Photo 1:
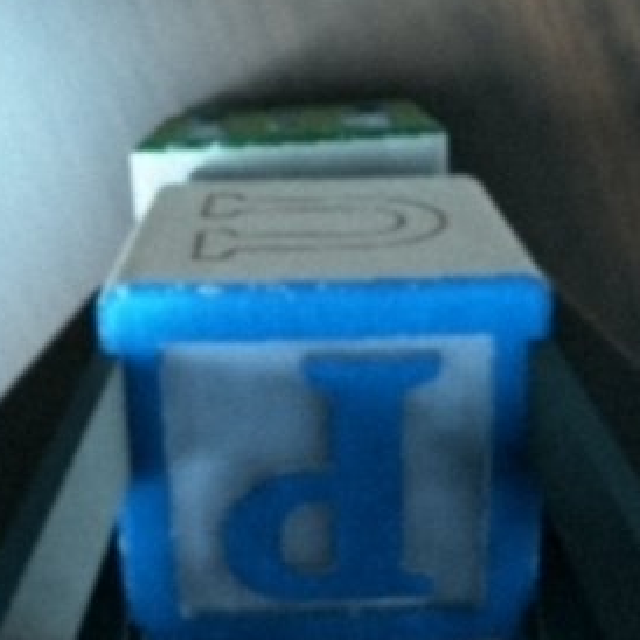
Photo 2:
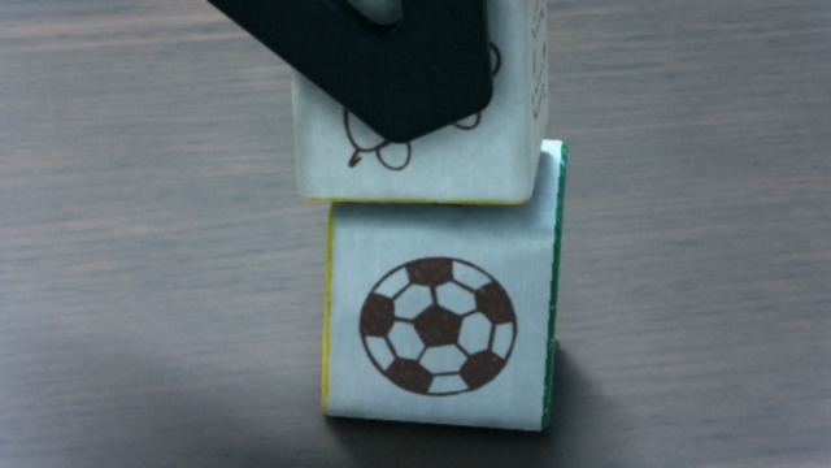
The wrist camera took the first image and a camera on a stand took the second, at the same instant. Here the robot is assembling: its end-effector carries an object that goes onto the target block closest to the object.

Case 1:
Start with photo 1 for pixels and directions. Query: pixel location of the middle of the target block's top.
[298, 292]

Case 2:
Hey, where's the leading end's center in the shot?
[319, 332]

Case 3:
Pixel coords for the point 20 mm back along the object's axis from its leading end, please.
[325, 423]

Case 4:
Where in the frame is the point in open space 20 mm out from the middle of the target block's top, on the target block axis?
[299, 355]

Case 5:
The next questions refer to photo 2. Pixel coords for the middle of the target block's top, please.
[451, 174]

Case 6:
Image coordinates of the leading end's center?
[426, 158]

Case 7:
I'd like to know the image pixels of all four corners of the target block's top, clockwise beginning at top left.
[348, 122], [569, 137], [562, 230], [326, 213]

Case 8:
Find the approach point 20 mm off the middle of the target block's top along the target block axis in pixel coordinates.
[458, 35]

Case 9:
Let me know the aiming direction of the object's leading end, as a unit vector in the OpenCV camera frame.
[0.04, 0.91, 0.42]

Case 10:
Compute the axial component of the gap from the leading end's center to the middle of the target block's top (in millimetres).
2.8

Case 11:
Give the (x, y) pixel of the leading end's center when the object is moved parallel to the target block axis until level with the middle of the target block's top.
[425, 178]

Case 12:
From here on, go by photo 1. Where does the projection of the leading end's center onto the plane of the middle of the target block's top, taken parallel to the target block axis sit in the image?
[319, 324]

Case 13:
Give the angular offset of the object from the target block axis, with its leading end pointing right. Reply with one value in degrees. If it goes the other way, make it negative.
0

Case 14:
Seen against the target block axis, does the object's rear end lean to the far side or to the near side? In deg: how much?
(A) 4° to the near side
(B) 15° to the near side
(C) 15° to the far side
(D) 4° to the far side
D

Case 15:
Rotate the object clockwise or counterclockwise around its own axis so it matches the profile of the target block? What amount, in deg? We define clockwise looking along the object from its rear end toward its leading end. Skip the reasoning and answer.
3° counterclockwise

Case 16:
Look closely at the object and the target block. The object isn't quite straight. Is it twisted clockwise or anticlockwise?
clockwise

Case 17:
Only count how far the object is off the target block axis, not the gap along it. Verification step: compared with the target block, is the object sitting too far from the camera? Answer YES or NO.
YES

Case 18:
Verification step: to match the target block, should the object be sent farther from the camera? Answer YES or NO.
NO
